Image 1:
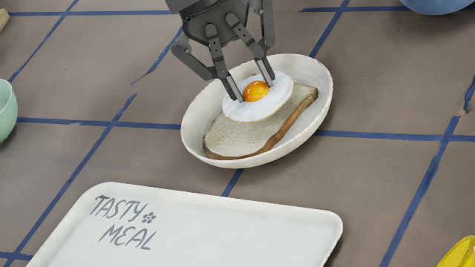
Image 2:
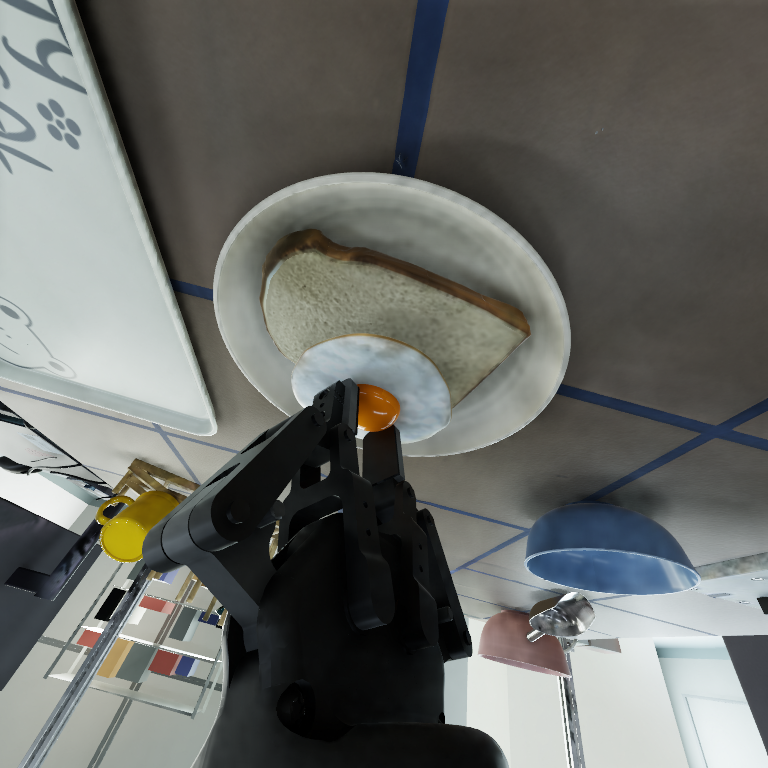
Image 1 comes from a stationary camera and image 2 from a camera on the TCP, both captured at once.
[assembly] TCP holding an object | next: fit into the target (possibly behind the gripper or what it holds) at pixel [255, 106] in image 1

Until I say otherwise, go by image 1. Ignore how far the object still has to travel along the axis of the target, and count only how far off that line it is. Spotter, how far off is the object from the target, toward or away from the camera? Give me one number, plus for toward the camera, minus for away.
+7.0 mm

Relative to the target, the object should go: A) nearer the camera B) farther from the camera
B

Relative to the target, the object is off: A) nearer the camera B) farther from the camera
A

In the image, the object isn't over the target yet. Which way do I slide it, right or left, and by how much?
Left, 8.4 mm
